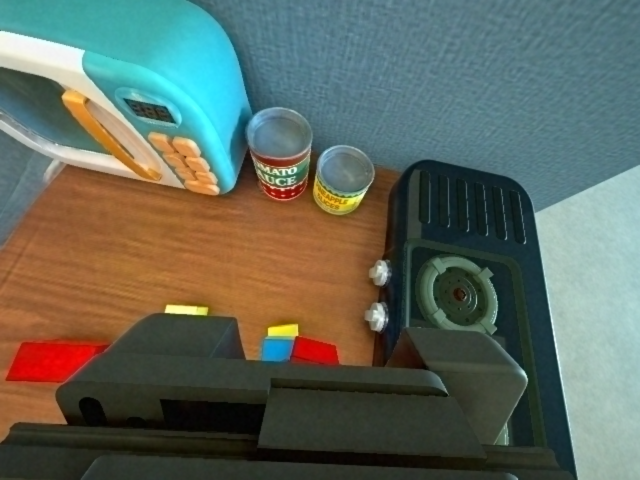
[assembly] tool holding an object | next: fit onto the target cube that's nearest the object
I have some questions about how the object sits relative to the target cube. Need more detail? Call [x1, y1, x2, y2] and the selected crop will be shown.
[230, 300, 410, 480]
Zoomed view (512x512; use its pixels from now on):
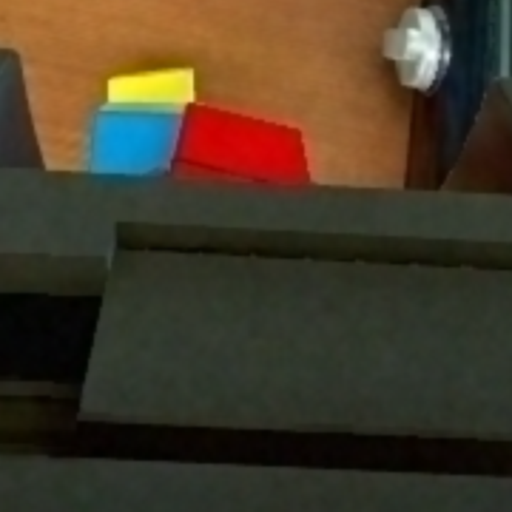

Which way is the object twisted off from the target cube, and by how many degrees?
Clockwise, 11.8°

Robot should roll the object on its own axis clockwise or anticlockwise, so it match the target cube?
anticlockwise

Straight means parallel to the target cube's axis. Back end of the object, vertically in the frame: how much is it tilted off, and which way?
15.3°, down

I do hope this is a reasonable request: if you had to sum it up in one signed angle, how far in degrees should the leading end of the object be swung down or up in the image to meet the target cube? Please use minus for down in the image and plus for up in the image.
-15.3°

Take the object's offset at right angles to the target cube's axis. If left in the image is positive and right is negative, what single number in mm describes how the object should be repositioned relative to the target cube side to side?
+19.9 mm

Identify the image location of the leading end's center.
[229, 176]

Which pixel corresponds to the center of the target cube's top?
[147, 176]

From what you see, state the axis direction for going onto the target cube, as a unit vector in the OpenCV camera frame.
[-0.11, 0.31, 0.94]

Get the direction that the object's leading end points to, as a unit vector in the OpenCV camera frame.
[-0.03, 0.05, 1.00]

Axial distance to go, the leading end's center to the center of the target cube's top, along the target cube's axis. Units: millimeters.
Hard to tell when looking along the axis: about 3 to 22 mm. A side view would help.

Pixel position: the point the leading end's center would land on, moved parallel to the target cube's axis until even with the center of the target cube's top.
[228, 172]

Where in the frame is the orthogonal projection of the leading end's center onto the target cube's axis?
[146, 180]
